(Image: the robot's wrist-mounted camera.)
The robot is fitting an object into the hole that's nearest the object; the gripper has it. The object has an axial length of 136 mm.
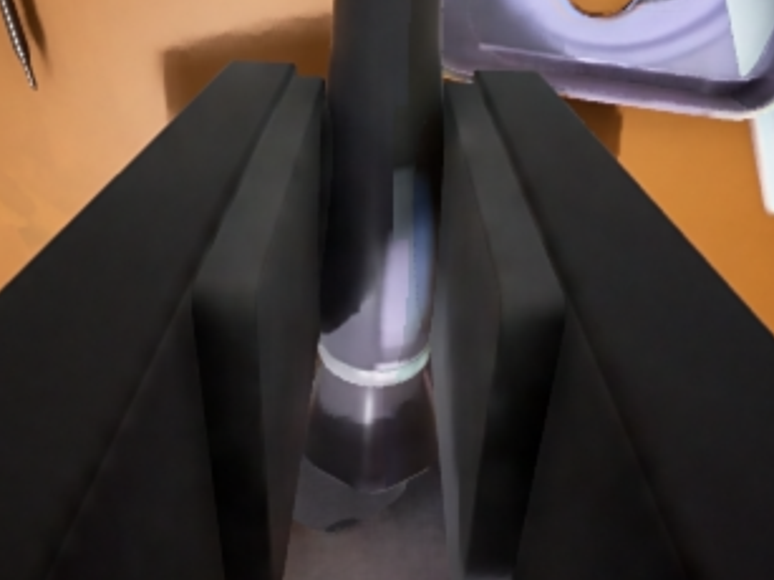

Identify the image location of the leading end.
(370, 437)

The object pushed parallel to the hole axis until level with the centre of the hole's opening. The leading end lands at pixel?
(372, 454)

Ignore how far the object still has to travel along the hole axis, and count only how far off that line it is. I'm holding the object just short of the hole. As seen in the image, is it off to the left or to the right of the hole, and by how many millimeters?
To the right, 5 mm

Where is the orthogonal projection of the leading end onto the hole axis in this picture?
(333, 441)

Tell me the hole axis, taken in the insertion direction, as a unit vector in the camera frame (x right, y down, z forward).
[0.05, 0.89, 0.44]

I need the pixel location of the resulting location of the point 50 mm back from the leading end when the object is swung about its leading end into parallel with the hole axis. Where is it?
(340, 45)

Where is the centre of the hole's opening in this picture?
(335, 459)

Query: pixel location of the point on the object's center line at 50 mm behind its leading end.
(385, 45)

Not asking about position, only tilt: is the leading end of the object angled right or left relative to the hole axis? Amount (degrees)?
Left, 5°

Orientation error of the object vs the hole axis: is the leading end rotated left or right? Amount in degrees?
Left, 5°
